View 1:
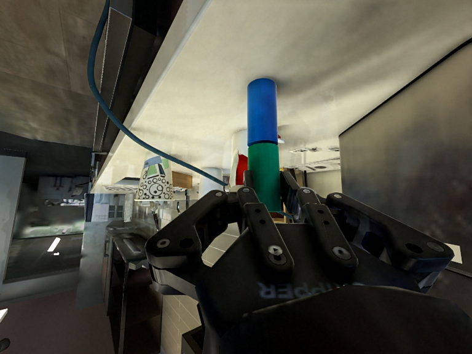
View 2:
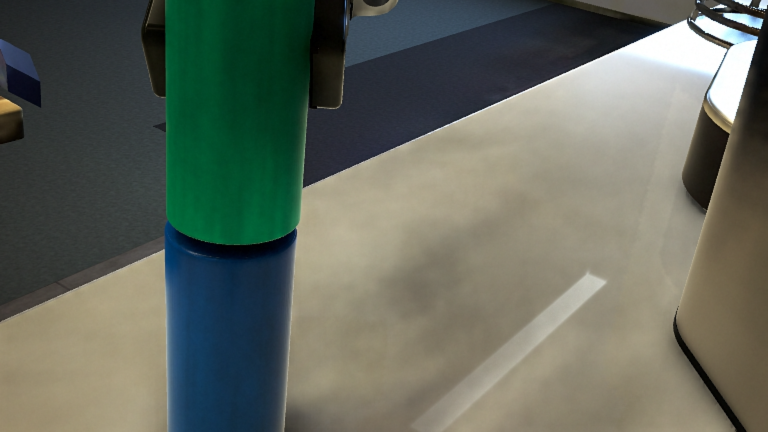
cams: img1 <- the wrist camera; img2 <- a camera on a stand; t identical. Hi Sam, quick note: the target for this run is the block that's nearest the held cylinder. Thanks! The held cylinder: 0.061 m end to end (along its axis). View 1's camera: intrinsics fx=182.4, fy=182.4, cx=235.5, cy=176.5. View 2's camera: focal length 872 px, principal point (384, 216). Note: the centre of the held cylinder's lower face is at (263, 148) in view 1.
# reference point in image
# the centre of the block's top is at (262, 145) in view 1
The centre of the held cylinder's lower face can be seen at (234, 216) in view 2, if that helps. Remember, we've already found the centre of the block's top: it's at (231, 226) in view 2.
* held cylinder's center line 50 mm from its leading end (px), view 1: (264, 199)
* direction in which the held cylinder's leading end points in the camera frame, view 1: [0.00, -0.98, 0.18]
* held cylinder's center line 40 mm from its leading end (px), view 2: (239, 40)
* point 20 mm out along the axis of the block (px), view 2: (233, 145)
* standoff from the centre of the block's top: 2.8 mm
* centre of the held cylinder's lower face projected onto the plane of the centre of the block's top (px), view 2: (233, 227)
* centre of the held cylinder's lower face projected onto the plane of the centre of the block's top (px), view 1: (262, 145)
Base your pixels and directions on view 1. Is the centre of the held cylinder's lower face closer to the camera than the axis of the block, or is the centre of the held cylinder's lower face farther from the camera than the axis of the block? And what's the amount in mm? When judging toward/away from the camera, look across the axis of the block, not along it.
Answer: farther, 0.5 mm
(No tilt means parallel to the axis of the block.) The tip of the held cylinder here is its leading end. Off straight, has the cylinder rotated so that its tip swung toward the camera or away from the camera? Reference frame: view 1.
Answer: Away from the camera
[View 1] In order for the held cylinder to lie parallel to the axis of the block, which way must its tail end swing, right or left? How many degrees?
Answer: 0°
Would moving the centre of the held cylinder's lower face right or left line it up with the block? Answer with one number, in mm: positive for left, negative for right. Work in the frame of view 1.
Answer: 0.5
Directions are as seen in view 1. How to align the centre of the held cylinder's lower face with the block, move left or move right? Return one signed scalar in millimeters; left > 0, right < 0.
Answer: 0.5
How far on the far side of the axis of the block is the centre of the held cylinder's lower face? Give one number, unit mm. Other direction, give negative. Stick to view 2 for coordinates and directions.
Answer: -0.4
